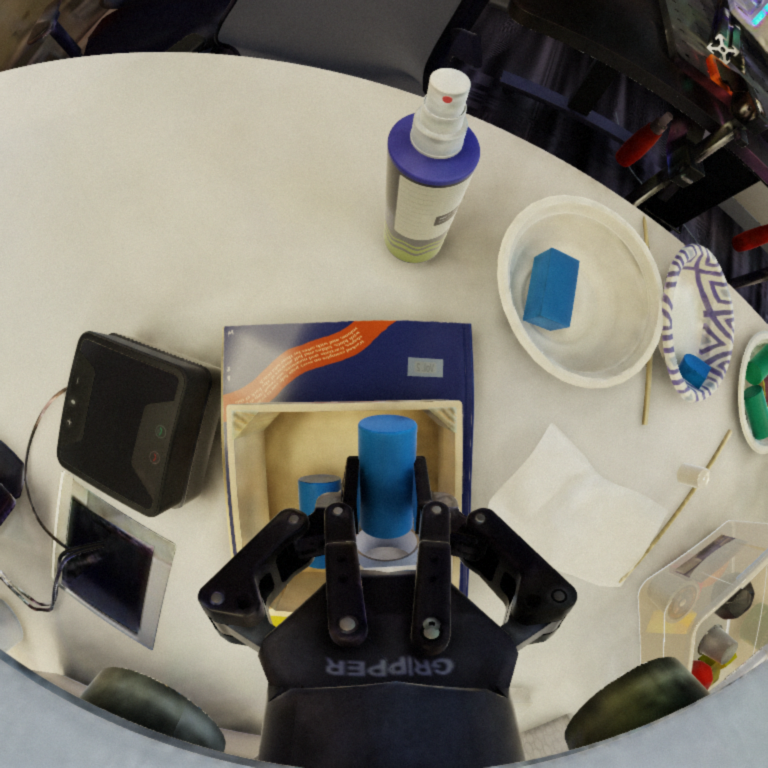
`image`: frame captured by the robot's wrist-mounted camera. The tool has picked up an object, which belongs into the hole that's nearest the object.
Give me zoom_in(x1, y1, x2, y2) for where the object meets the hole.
zoom_in(270, 360, 480, 570)
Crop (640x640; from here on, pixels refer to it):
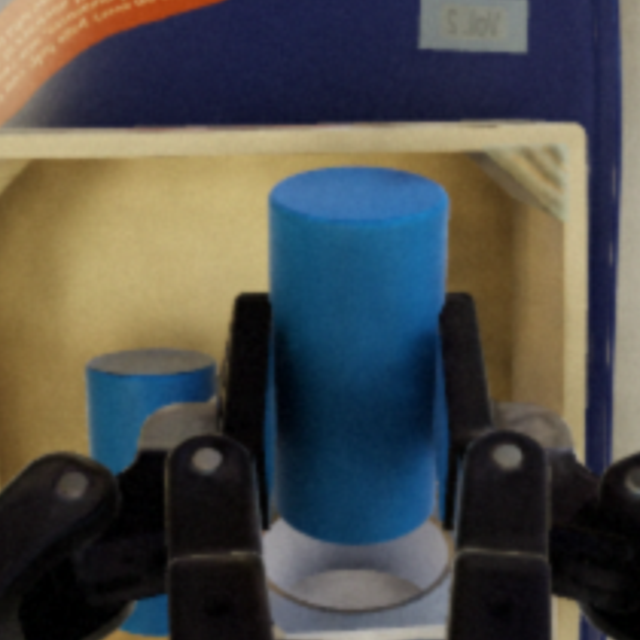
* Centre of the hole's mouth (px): (353, 550)
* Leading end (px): (354, 501)
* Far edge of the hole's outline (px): (353, 498)
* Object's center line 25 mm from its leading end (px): (355, 382)
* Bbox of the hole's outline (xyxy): [258, 498, 447, 608]
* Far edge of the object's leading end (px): (354, 459)
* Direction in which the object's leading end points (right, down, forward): [-0.01, 0.97, 0.22]
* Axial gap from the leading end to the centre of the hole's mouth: 8.7 mm
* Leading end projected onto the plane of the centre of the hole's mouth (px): (354, 539)
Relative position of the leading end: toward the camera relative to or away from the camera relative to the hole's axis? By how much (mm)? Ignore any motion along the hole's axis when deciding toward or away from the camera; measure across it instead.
3.5 mm away
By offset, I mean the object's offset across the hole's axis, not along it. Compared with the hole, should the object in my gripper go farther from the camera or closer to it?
It should go closer to the camera.
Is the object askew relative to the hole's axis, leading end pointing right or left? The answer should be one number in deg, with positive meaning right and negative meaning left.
-1
